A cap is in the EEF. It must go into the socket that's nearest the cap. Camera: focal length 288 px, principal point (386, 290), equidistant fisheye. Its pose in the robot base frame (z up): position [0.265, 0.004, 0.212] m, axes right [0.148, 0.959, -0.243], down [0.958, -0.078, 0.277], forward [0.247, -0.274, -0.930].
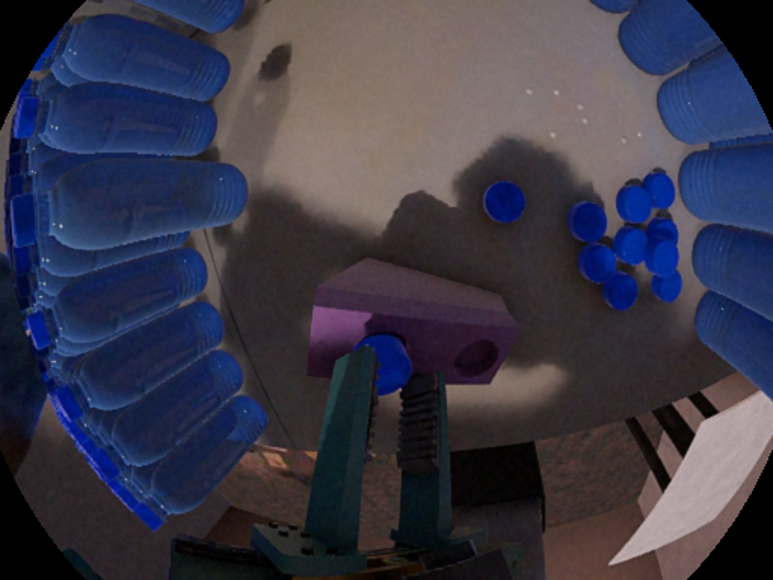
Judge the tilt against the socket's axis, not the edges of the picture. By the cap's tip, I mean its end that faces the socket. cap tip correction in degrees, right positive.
7.8

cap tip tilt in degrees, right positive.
-7.8

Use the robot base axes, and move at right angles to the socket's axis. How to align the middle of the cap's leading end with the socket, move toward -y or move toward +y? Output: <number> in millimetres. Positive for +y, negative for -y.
2.3

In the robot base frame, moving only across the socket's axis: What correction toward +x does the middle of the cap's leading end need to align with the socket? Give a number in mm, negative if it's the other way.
3.3

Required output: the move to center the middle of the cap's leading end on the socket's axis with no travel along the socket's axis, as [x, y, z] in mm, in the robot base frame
[3.3, 2.3, -1.8]

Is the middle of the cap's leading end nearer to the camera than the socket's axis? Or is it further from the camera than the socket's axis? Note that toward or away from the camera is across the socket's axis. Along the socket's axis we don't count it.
Nearer

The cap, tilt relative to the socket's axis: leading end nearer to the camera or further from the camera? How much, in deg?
Further, 0.5 deg

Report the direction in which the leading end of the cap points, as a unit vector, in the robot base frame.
[-0.26, -0.46, -0.85]

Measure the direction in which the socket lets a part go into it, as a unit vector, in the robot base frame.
[-0.27, -0.34, -0.90]

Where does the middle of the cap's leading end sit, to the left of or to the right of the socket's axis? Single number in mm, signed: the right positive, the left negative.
-2.7

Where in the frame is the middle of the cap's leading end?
(377, 358)

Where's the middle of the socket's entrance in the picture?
(381, 354)

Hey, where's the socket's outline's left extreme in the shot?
(353, 359)

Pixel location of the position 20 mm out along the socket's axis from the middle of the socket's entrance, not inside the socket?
(387, 381)

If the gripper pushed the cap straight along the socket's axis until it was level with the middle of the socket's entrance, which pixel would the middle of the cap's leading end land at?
(375, 350)

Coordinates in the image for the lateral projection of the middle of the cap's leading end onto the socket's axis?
(383, 362)

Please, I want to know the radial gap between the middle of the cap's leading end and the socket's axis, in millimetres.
4.4 mm
